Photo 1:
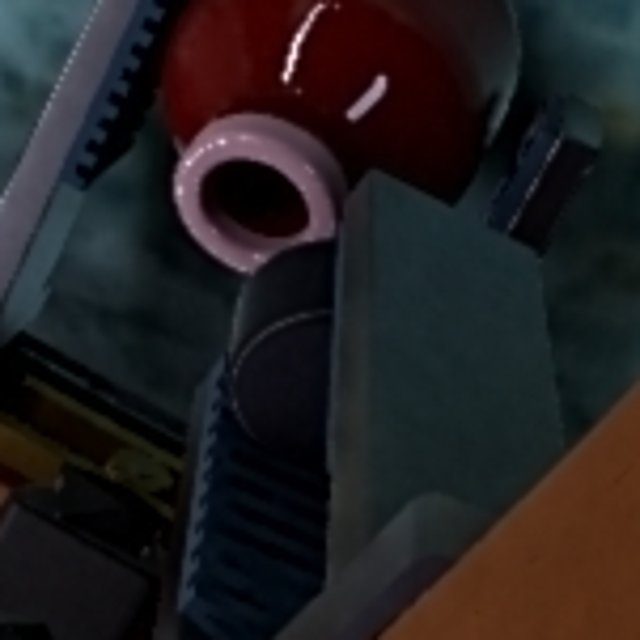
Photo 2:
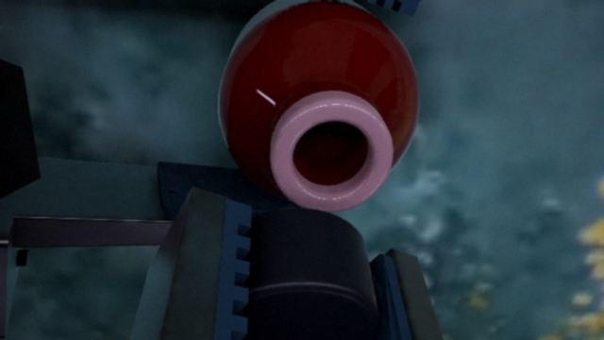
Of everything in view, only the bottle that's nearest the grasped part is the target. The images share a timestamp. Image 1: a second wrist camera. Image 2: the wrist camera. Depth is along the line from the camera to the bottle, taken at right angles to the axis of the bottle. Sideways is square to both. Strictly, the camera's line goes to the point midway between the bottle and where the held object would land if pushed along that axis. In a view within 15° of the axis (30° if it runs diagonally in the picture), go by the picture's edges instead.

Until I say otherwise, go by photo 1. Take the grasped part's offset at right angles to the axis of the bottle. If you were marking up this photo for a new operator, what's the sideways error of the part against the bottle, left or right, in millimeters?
Right, 16.5 mm
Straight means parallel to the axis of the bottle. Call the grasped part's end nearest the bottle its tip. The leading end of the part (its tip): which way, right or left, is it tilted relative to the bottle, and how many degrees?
Left, 13°
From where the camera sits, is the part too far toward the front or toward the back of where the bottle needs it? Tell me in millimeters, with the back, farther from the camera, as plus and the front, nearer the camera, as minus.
+1.7 mm
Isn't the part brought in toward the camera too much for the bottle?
No
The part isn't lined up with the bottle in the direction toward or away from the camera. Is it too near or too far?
Too far
